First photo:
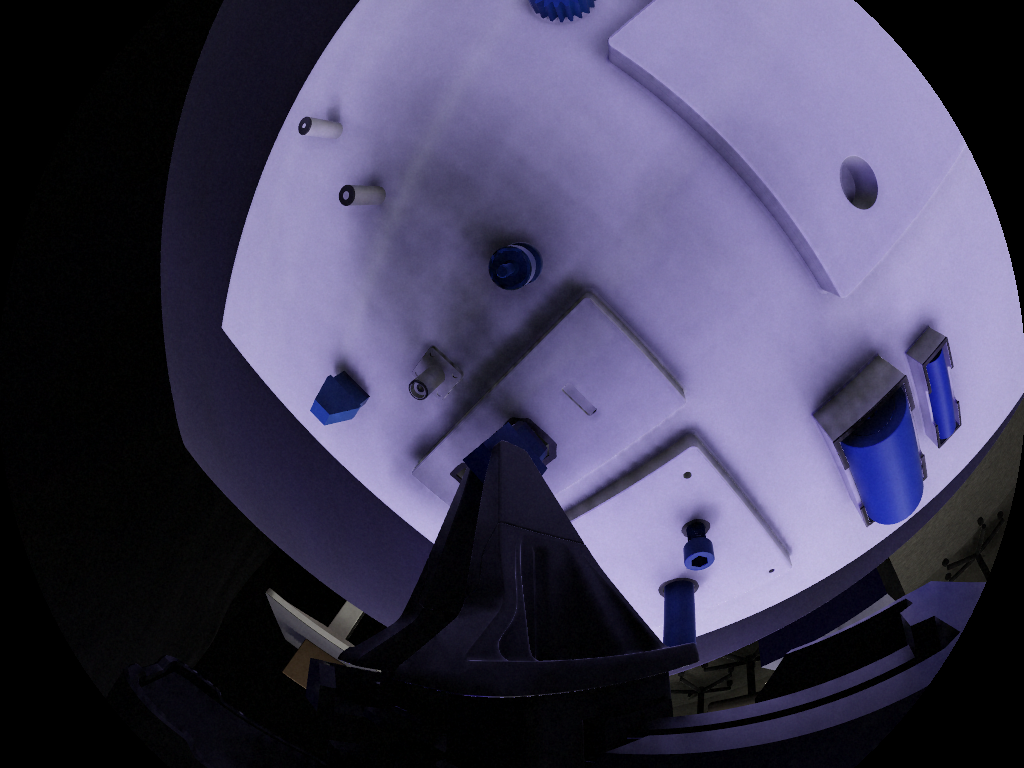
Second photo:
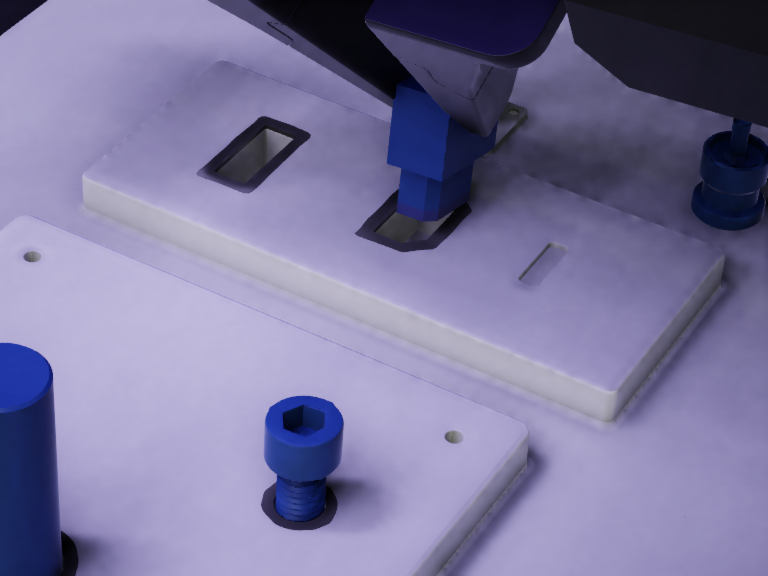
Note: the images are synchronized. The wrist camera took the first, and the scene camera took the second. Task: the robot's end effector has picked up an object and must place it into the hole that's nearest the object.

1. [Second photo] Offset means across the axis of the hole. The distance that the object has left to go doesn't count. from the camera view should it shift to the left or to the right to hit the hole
to the left

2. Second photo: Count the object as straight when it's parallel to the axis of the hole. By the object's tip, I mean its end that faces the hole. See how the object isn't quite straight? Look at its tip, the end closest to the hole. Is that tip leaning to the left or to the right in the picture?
Left

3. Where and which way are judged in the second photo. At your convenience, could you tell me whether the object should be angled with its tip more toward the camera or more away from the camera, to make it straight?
Away

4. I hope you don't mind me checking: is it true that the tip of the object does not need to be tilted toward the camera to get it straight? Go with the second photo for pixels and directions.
Yes

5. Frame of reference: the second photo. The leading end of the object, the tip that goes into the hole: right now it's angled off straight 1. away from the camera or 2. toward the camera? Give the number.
2
